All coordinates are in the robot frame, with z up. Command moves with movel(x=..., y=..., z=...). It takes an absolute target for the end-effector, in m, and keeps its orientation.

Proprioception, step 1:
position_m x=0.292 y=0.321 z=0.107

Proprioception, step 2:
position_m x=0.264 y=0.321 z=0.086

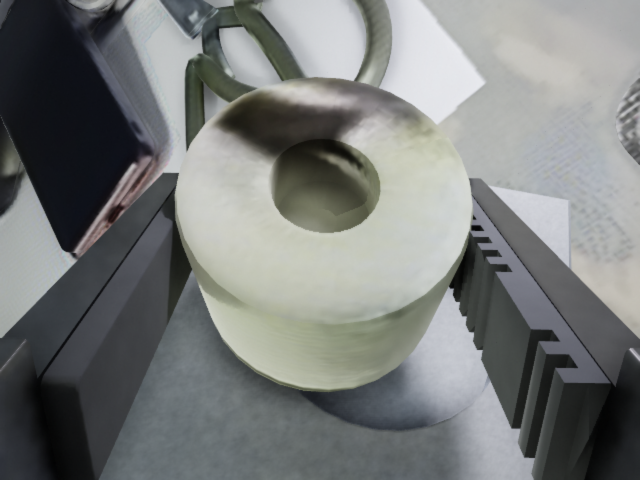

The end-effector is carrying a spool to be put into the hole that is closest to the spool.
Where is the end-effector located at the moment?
x=0.264 y=0.321 z=0.086
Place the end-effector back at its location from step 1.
movel(x=0.292, y=0.321, z=0.107)
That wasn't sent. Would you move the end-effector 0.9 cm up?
movel(x=0.264, y=0.321, z=0.095)
